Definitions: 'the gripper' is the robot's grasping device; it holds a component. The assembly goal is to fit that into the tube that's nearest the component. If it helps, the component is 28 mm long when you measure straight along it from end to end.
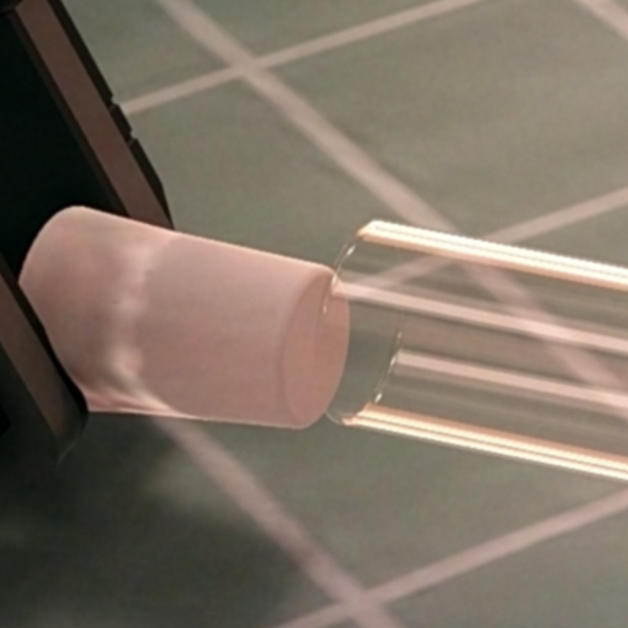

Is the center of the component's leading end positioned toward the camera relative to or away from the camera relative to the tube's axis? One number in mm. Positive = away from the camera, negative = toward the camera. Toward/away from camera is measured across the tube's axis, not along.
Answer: 7.6
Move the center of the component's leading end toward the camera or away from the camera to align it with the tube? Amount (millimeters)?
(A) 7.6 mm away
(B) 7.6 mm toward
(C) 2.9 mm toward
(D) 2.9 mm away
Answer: B
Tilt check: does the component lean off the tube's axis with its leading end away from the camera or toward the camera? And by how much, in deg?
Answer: 1° toward
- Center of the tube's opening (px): [358, 320]
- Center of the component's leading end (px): [316, 348]
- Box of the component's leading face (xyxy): [279, 265, 352, 430]
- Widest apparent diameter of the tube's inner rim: 191 px
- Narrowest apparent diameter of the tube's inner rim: 75 px
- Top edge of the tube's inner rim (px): [378, 226]
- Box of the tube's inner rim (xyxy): [316, 226, 399, 414]
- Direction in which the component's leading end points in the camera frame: [0.93, 0.14, -0.33]
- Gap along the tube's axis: 7.0 mm
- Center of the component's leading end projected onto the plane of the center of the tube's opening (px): [382, 361]
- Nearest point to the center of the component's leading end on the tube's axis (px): [292, 307]
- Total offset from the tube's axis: 8.3 mm
